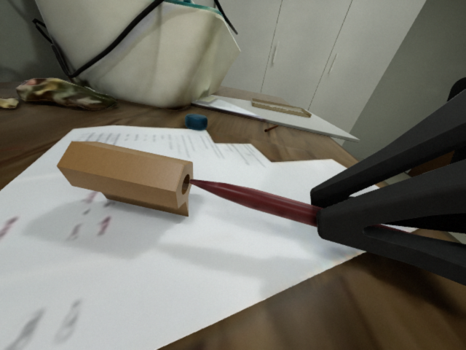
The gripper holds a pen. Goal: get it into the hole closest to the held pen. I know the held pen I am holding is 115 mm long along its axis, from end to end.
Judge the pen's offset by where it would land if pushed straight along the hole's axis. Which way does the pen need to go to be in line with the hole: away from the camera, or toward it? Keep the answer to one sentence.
It needs to go away from the camera.
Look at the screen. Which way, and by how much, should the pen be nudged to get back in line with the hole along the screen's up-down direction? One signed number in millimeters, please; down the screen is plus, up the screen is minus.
+2.0 mm
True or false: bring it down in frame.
True
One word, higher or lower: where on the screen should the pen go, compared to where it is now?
lower
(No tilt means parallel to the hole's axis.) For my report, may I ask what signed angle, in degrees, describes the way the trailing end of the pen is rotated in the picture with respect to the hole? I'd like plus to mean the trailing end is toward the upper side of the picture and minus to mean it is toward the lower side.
-3.5°
